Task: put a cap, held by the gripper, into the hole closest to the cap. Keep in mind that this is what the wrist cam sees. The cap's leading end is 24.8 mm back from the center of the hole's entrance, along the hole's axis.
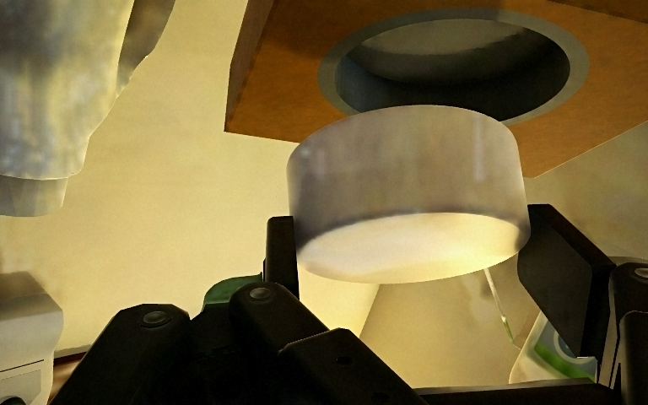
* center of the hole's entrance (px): (448, 83)
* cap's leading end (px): (399, 161)
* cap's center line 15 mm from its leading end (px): (405, 212)
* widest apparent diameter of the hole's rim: 236 px
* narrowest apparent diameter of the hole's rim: 109 px
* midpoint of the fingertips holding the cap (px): (405, 237)
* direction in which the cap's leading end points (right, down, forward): [-0.06, -0.92, 0.38]
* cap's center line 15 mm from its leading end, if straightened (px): (398, 214)
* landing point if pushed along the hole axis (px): (400, 79)
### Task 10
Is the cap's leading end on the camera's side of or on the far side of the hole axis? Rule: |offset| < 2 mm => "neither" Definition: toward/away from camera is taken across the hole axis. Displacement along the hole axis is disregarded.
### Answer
camera's side
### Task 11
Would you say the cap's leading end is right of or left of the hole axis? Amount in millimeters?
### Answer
13.4 mm left
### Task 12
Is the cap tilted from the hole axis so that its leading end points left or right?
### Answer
left
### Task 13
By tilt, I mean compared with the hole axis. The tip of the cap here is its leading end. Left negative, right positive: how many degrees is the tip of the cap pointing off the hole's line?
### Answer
-7°
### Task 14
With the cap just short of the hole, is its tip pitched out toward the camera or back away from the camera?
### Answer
Back away from the camera
